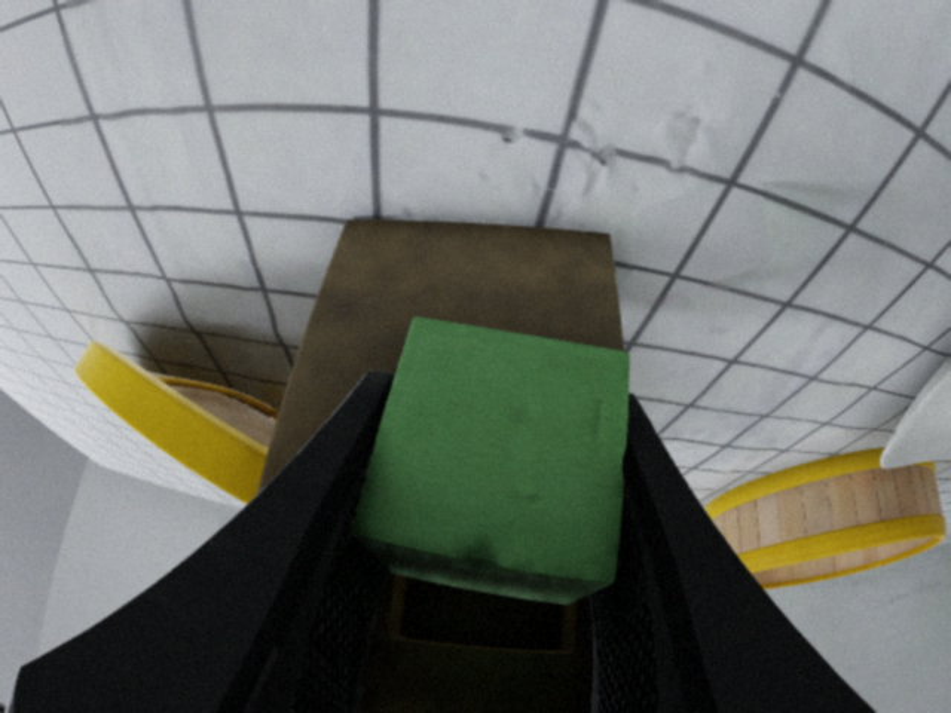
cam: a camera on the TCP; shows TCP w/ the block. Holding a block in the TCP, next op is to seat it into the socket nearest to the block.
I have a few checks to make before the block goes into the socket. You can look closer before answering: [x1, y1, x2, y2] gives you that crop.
[280, 293, 700, 713]
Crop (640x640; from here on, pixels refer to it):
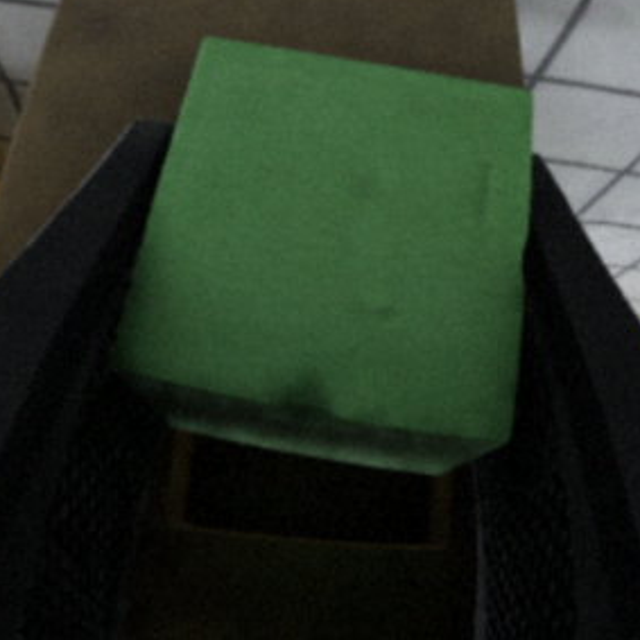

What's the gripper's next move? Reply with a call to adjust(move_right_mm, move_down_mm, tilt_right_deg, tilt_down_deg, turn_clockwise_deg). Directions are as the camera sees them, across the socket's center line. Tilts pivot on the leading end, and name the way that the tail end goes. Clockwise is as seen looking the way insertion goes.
adjust(-1.6, 10.3, -1, 1, -6)

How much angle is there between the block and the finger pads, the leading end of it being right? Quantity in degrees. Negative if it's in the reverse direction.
-1

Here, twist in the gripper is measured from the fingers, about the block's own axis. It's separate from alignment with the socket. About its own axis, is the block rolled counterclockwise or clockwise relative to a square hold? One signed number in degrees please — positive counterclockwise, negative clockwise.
-5

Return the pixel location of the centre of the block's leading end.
[329, 322]

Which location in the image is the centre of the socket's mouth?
[317, 402]

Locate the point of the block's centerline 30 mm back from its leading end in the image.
[343, 229]

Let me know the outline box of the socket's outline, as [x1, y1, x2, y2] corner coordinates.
[162, 258, 456, 549]

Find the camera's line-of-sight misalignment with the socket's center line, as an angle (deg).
9 deg

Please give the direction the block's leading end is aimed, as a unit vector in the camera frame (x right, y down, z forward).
[0.00, 0.56, 0.83]

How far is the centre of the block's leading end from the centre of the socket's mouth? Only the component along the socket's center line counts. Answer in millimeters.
Unclear when looking along the axis: roughly 0 to 8 mm. A side view would settle it.

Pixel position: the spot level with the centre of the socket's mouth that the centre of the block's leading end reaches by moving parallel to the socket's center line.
[329, 323]
